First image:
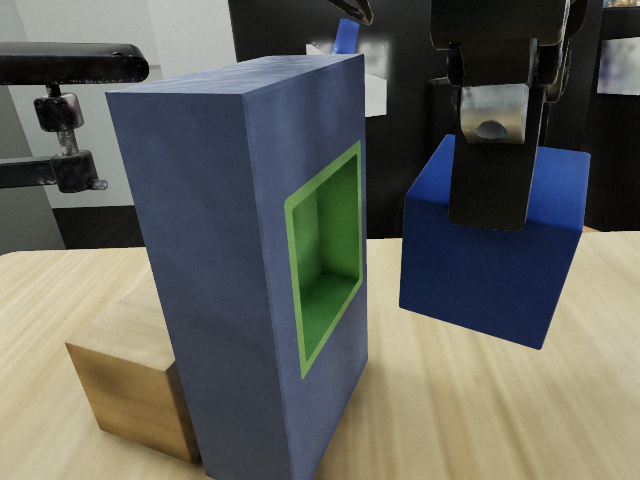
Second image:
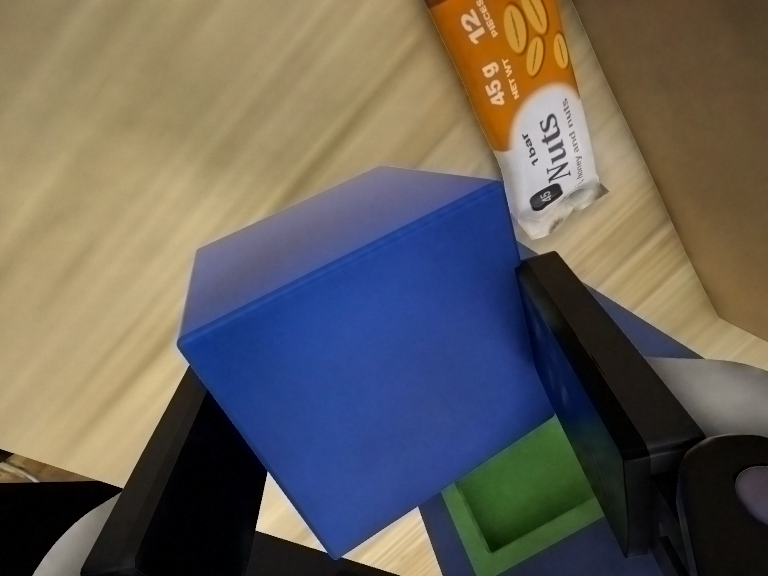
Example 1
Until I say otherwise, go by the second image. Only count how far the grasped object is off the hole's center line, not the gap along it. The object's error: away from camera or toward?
Toward the camera.
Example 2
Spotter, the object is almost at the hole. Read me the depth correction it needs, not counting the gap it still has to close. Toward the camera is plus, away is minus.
-5.0 mm
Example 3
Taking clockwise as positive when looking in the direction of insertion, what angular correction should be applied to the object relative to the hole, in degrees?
9°
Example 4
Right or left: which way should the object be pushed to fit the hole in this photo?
It should be pushed to the right.
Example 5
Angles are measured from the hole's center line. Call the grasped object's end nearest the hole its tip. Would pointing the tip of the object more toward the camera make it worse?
Yes
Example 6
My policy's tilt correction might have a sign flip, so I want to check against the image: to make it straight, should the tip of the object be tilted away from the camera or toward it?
The tip should be tilted away from the camera.
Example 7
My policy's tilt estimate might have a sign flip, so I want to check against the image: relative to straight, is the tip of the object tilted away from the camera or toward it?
The tip is tilted toward the camera.
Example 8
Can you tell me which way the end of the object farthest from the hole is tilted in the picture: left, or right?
Right
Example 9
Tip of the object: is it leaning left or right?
Left.
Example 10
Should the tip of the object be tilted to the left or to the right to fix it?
The tip should be tilted to the right.
